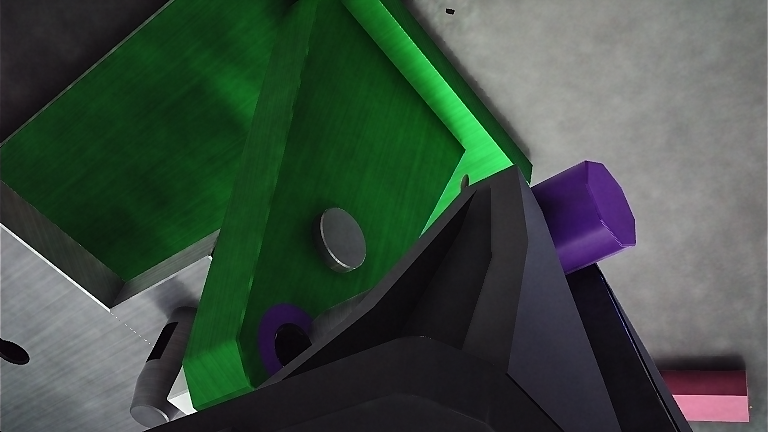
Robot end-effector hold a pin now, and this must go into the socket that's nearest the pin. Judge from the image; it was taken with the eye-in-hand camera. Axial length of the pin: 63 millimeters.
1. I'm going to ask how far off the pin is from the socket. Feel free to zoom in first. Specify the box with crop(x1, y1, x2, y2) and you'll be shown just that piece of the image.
crop(250, 290, 350, 390)
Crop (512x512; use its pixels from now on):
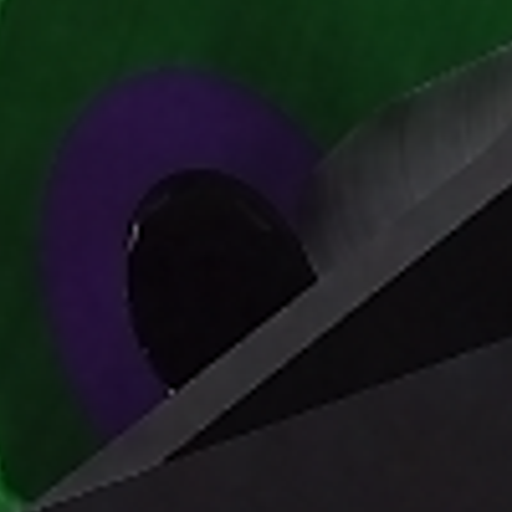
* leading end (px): [349, 239]
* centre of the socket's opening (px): [225, 303]
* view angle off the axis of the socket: 48°
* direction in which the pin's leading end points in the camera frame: [-0.75, 0.40, 0.54]
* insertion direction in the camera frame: [-0.74, 0.39, 0.54]
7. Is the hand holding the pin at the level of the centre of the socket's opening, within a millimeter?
no
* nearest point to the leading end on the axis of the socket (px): [274, 281]
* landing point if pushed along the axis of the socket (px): [300, 261]
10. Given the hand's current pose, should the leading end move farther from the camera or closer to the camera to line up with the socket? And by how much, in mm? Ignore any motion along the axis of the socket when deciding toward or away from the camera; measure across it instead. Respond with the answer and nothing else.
closer, 4.7 mm
